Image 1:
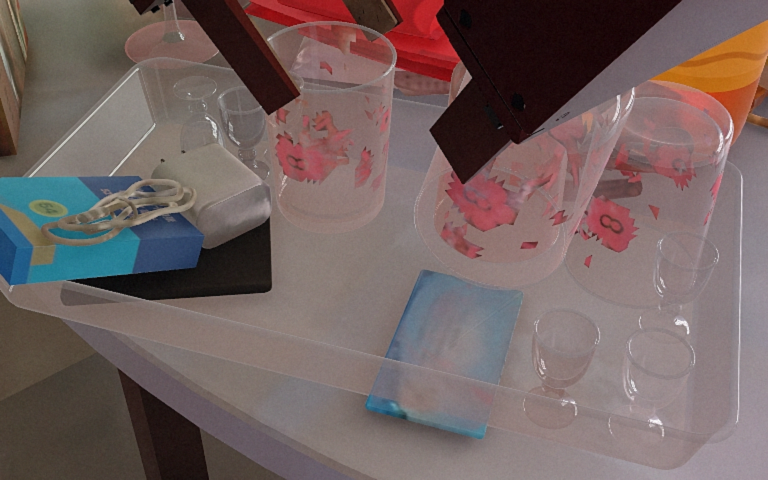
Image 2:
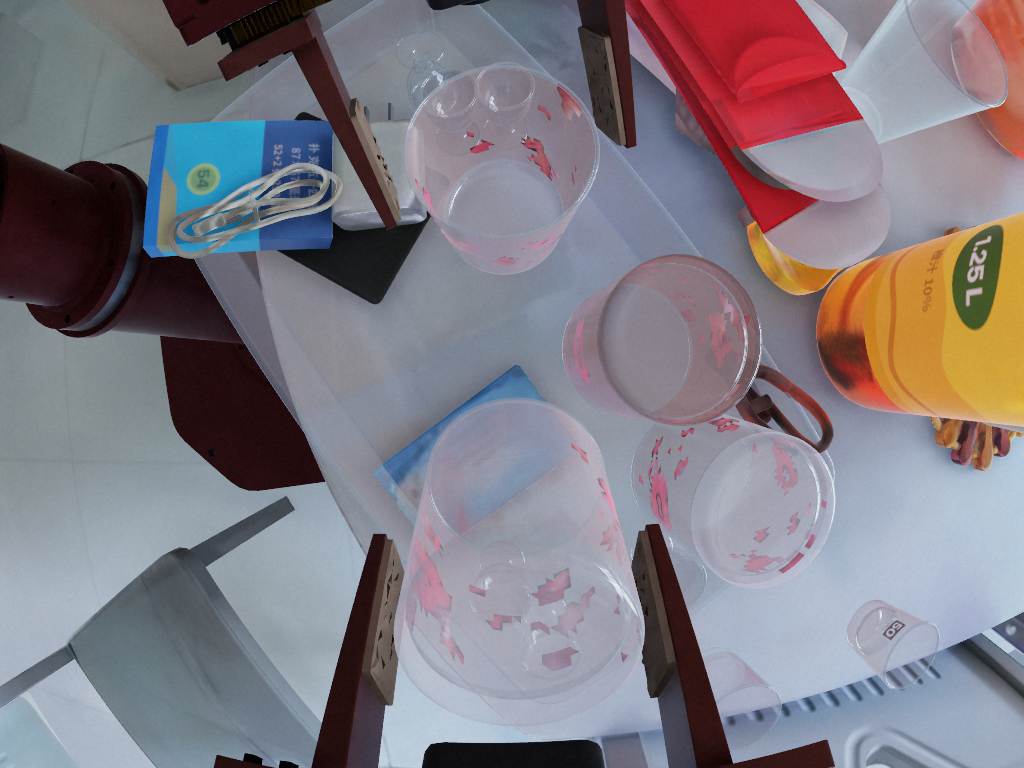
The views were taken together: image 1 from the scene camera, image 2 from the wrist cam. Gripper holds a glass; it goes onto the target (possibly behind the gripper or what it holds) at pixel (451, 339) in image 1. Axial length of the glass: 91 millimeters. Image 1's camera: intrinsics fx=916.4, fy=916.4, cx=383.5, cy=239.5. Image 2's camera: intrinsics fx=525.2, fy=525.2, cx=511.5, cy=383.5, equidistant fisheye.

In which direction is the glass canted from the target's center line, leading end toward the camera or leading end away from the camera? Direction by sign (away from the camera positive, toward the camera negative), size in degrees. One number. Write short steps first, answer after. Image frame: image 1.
Leading end at (490, 225)
30 mm back along its center line: (510, 179)
If it were straight, that would be at (497, 168)
The difference has a component of 7.9 px toward the camera
At about 1.48 px/mm, that's 7.9 / 1.48 = 5.3 mm
Its tail end leans asin(5.3 / 30) = 10° that way, so its leading end points away from the camera
Answer: +10
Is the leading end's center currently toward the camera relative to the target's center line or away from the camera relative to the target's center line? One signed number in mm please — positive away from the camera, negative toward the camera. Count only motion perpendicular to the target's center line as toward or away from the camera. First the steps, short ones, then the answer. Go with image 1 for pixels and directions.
Leading end at (490, 225), target at (451, 339)
Gap along the axis ≈ 61.0 mm
Pushed straight on, it lands at (478, 323)
Its miss has a component of 18.8 px away from the camera
Scale that way ≈ 1.56 px/mm
Offset = 18.8 / 1.56 = 12.1 mm
Answer: +12.1
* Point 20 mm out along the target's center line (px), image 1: (454, 309)
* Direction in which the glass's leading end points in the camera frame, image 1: [-0.17, 0.59, 0.79]
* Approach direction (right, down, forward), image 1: [-0.02, 0.75, 0.66]
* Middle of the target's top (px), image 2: (480, 457)
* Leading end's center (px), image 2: (515, 482)
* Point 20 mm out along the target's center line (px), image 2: (478, 464)
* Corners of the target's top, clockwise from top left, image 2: (381, 464), (517, 362), (582, 448), (445, 547)
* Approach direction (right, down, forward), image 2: [0.00, -0.02, 1.00]
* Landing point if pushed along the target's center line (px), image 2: (514, 457)
